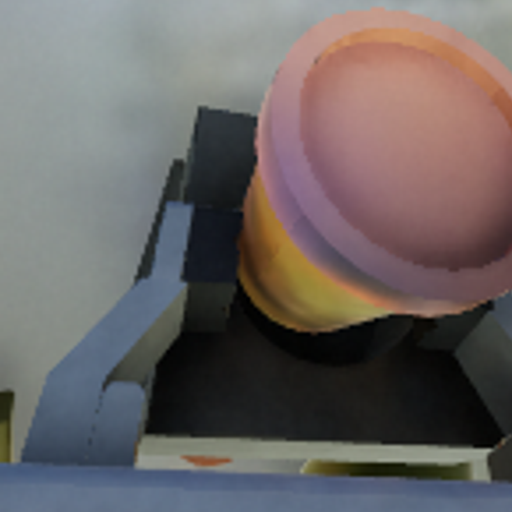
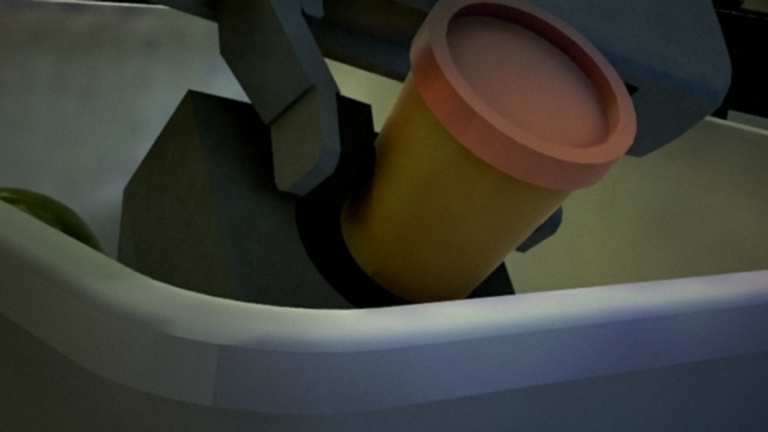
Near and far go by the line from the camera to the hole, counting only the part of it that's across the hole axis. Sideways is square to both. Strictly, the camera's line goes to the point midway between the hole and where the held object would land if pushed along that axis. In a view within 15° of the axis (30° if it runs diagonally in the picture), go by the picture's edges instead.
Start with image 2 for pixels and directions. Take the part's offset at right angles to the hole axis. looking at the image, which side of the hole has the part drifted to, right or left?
right
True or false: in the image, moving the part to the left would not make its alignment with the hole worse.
True
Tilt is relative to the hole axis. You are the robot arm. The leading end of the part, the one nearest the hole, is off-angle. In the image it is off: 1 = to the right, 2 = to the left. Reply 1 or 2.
1
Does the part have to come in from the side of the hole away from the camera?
Yes
